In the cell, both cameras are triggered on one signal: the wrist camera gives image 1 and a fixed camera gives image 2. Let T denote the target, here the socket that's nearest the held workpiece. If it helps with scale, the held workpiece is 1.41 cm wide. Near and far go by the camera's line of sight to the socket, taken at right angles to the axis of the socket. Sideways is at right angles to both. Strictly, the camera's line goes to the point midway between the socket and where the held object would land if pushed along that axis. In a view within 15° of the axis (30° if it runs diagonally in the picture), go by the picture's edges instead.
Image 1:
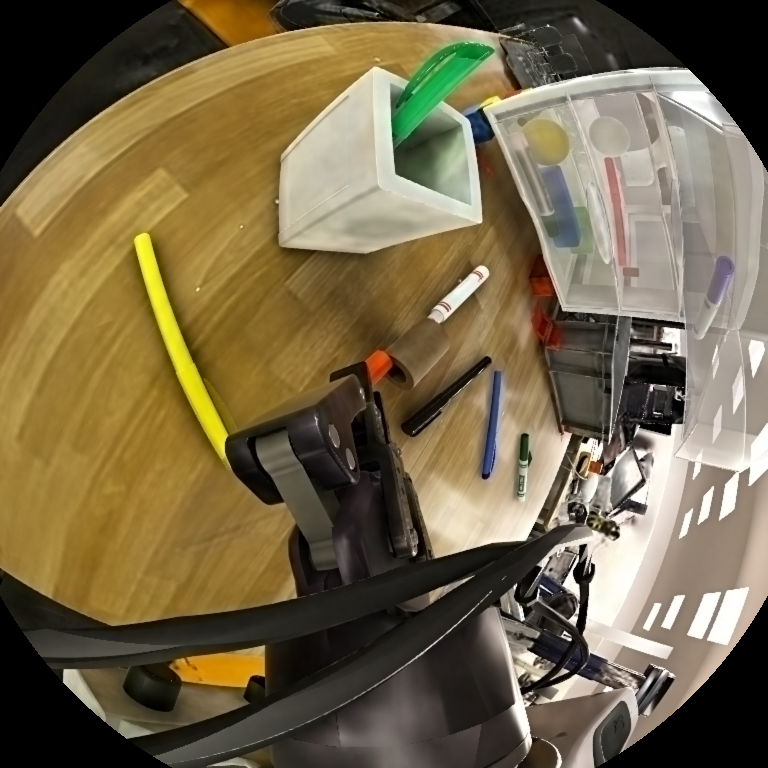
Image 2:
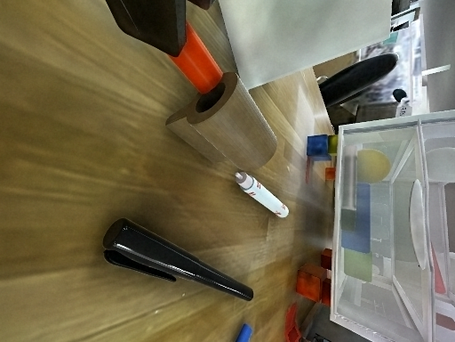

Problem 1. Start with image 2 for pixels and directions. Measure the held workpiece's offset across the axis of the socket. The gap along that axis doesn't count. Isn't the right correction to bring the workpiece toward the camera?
Yes
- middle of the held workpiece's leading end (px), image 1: (384, 359)
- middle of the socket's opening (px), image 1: (395, 372)
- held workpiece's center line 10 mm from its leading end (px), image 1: (373, 368)
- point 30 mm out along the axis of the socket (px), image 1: (364, 404)
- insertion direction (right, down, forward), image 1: [0.64, -0.64, 0.42]
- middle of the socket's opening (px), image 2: (209, 97)
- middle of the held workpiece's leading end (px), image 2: (211, 83)
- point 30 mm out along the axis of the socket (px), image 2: (149, 25)
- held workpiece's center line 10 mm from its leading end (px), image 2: (196, 64)
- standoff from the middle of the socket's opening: 0.1 mm
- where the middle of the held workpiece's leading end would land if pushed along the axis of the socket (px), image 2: (211, 83)
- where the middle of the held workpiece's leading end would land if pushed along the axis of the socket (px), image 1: (384, 358)
